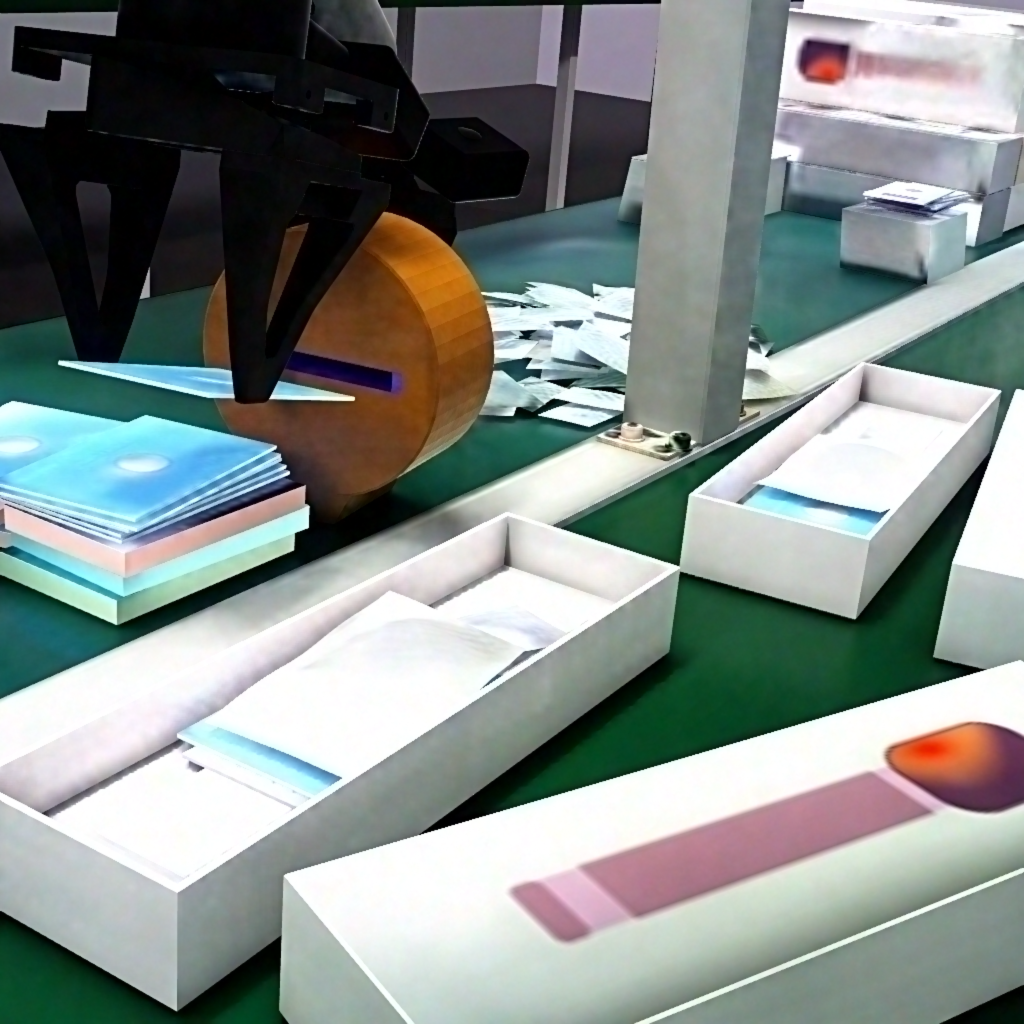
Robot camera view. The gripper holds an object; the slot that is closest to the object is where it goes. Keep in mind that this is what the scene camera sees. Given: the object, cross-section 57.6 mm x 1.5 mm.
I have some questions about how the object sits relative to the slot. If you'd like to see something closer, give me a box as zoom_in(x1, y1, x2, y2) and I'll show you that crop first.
zoom_in(180, 250, 620, 690)
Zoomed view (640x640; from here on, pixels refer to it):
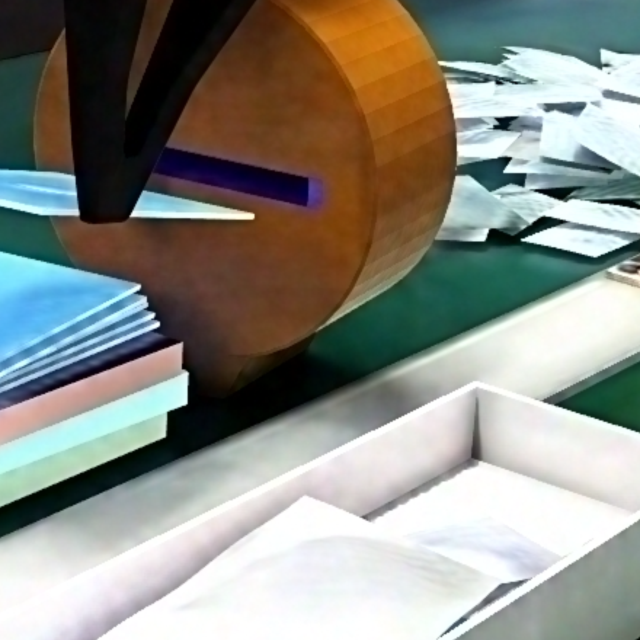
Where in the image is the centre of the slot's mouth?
[198, 168]
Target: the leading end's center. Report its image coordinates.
[154, 195]
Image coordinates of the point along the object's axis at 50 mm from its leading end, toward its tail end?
[32, 191]
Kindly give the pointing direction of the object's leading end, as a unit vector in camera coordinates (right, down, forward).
[0.42, -0.05, 0.91]
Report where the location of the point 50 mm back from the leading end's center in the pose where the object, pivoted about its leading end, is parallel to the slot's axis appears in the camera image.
[34, 247]
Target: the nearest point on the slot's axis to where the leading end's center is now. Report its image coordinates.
[140, 193]
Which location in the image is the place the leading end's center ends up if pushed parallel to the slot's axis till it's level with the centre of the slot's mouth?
[211, 170]
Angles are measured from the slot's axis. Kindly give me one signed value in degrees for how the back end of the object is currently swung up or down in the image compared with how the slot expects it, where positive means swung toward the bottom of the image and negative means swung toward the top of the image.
-14°
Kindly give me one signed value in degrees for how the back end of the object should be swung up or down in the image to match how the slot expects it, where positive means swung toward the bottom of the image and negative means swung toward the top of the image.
+14°
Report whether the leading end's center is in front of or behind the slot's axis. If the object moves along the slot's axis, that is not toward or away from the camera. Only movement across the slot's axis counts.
in front
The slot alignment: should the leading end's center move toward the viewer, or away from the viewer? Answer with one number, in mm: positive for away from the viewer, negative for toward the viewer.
3.3
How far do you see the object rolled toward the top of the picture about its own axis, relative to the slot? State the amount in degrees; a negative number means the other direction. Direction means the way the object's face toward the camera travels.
1
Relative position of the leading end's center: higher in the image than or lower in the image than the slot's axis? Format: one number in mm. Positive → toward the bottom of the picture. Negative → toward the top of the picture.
1.8
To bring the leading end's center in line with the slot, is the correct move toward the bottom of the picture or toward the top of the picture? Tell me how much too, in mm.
up, 1.8 mm
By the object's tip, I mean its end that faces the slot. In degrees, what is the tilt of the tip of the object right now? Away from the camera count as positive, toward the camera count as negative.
+6°
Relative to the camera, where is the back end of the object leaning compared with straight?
Toward the camera
